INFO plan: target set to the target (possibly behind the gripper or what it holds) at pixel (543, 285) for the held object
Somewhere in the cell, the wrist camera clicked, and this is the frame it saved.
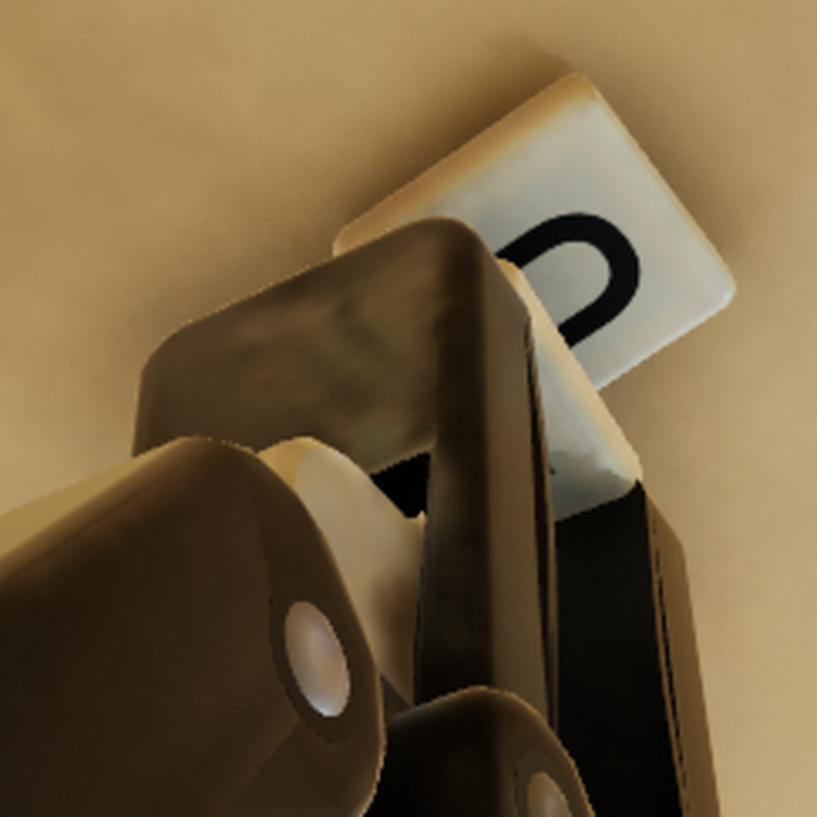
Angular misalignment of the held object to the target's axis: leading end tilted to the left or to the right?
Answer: right
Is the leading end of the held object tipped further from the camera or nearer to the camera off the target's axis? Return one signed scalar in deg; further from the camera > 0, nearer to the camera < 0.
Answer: -3
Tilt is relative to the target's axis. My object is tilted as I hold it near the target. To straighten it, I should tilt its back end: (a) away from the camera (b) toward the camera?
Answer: b
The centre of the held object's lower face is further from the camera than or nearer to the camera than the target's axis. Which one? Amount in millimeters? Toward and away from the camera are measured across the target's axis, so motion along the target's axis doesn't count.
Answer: further, 1 mm
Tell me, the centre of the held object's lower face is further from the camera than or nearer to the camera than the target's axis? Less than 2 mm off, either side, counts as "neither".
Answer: neither
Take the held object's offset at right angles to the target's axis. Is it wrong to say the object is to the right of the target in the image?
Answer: Yes
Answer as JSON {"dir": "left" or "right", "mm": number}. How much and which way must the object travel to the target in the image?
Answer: {"dir": "right", "mm": 9}
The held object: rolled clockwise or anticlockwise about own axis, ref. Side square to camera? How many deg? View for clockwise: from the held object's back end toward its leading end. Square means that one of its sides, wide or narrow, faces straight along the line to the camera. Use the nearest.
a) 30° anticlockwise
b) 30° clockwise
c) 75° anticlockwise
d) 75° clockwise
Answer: a
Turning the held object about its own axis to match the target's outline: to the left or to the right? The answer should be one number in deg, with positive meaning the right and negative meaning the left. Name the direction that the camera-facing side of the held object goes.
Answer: -6
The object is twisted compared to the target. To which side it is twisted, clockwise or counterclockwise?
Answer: Clockwise
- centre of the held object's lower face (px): (437, 410)
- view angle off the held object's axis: 42°
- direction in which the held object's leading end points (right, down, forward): [0.06, -0.67, 0.74]
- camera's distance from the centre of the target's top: 15.1 cm
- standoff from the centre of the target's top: 7 mm
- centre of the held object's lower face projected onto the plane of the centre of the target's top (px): (415, 345)
